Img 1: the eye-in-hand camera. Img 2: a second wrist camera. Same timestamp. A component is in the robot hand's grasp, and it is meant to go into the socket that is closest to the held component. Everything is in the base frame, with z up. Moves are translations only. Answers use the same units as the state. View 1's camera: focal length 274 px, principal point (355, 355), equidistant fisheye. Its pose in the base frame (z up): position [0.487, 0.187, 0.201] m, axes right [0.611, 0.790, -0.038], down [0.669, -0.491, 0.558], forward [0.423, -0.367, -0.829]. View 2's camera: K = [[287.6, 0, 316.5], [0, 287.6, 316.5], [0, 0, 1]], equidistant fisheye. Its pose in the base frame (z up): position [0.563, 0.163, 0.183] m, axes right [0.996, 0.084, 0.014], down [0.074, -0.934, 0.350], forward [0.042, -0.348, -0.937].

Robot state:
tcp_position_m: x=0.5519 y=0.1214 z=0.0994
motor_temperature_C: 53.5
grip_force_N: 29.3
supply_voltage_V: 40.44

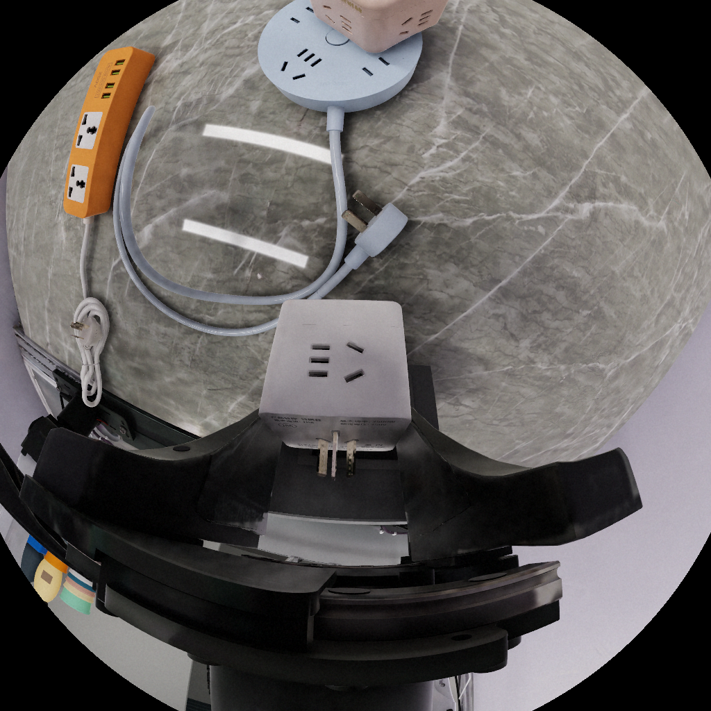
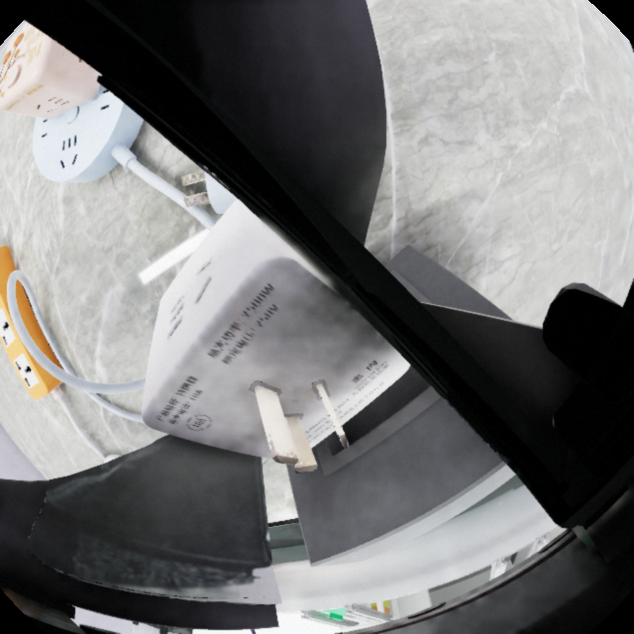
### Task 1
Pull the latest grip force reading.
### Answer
29.3 N
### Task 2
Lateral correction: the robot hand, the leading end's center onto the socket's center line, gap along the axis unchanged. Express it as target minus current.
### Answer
x=0.0083 y=0.0095 z=-0.0008
